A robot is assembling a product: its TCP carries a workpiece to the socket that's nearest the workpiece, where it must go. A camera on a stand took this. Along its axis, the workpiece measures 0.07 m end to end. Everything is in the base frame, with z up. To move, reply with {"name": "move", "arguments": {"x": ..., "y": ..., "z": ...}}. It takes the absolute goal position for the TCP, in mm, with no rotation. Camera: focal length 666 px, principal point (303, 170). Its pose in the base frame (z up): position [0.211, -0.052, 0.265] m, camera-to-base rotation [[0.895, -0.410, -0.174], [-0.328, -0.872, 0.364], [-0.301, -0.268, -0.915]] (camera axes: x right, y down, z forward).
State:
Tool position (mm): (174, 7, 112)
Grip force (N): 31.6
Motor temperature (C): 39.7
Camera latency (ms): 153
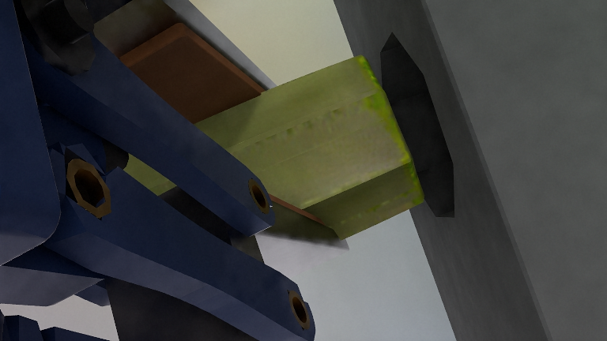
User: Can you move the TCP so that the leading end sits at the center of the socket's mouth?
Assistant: {"name": "move", "arguments": {"x": 178, "y": 4, "z": 115}}
